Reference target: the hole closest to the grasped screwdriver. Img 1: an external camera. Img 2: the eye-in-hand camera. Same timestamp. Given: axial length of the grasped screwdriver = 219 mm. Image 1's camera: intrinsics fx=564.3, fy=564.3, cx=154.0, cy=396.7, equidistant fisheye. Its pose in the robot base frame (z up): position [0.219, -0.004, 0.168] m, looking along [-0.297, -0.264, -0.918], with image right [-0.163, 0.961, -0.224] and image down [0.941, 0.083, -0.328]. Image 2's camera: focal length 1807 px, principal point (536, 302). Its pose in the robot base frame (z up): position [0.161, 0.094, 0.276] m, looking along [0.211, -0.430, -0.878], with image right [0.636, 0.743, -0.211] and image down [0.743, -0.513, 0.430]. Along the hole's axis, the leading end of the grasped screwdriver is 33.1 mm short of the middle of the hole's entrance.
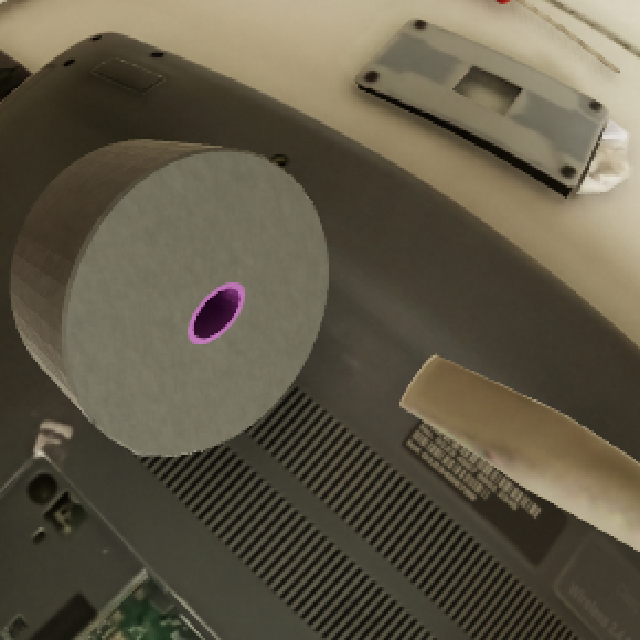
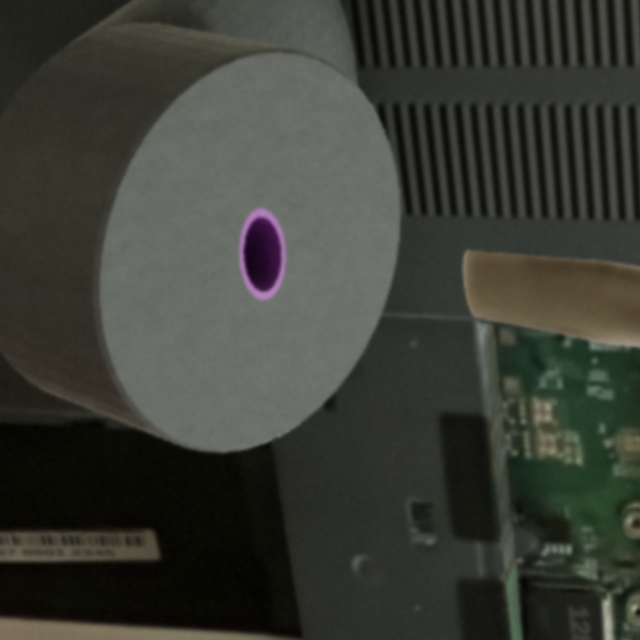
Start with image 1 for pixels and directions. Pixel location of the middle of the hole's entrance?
(217, 313)
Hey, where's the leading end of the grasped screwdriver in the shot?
(416, 379)
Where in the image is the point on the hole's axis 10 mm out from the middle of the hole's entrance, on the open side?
(260, 336)
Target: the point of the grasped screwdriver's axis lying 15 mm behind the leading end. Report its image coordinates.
(534, 442)
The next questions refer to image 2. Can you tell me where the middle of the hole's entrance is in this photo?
(262, 254)
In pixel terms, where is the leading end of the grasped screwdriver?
(469, 283)
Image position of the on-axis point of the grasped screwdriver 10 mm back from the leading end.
(549, 294)
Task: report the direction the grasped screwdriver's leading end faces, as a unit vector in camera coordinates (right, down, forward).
[-0.84, -0.11, 0.53]
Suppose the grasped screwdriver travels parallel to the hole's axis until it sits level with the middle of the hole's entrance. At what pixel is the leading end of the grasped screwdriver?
(253, 223)
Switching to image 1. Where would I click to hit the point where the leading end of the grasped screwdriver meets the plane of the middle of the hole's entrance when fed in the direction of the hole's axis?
(234, 291)
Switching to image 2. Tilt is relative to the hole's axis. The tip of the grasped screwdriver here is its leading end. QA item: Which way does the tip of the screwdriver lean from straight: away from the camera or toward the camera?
The tip leans 4° toward the camera.
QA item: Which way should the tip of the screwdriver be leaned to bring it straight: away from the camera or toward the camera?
The tip should be leaned 4° away from the camera.
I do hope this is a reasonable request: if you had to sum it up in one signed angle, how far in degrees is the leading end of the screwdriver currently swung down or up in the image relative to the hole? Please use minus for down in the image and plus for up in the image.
-7°
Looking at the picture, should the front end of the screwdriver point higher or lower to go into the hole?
higher
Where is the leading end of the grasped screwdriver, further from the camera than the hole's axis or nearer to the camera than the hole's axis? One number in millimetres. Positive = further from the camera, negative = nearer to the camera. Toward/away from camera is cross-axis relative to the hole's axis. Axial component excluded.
-2.9
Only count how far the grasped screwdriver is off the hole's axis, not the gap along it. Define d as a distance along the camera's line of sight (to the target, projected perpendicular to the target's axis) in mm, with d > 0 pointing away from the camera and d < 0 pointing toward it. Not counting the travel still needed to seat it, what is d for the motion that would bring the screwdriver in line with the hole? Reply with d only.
2.9
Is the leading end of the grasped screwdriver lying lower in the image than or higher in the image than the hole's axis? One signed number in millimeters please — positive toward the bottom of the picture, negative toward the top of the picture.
-3.2
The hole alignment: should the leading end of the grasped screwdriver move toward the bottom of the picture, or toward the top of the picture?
down
